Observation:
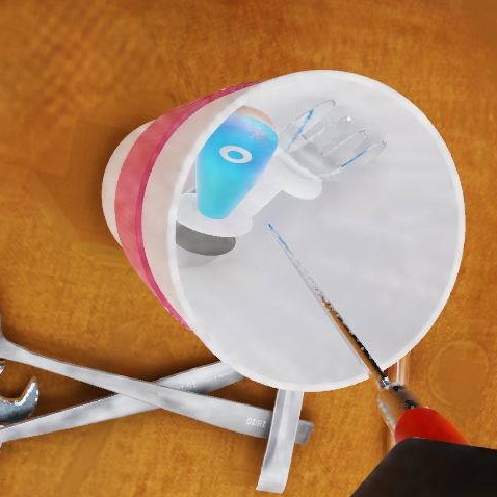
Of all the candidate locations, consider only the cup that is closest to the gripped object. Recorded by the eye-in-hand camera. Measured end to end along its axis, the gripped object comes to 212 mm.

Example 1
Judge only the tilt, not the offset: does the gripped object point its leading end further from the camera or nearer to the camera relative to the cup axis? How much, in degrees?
Further, 8°
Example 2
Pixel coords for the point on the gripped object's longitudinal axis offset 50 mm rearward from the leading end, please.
[310, 283]
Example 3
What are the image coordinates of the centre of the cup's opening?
[324, 234]
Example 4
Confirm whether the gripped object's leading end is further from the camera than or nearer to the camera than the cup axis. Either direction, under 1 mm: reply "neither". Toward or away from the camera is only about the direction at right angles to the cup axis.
Nearer
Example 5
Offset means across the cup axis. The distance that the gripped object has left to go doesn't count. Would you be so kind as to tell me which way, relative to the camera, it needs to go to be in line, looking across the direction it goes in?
Away from the camera
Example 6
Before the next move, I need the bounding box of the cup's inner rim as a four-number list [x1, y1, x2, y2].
[175, 78, 458, 383]
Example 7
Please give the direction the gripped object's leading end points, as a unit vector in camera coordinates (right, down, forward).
[-0.14, -0.25, 0.96]
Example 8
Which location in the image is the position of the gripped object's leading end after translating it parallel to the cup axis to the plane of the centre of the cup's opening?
[268, 229]
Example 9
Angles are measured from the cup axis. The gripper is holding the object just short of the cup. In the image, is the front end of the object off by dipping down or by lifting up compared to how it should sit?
up
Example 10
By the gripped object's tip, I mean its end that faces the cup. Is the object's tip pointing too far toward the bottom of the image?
No
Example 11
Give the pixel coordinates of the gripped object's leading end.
[272, 230]
